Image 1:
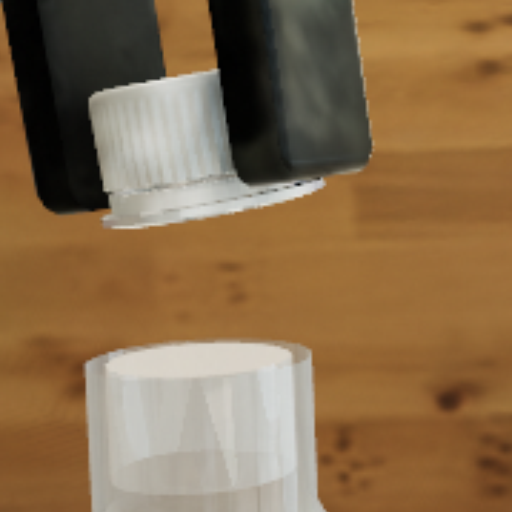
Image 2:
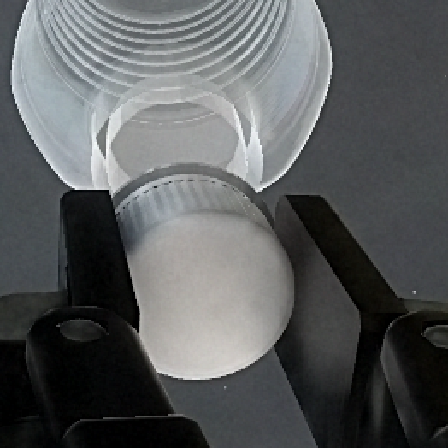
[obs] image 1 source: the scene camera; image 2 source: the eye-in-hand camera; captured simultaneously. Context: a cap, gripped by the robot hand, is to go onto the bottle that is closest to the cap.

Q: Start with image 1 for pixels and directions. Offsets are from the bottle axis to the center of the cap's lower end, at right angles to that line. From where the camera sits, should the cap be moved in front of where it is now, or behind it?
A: in front
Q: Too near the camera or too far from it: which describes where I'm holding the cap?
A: Too far from it.
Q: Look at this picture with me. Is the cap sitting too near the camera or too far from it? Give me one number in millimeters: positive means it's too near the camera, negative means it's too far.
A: -4.7 mm
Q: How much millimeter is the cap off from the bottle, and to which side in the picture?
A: 2.7 mm to the right
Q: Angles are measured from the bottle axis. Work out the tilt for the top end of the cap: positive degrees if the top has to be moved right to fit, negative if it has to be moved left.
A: +8°
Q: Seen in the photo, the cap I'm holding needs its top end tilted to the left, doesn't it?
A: No
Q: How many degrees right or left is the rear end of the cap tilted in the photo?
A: 8° left.
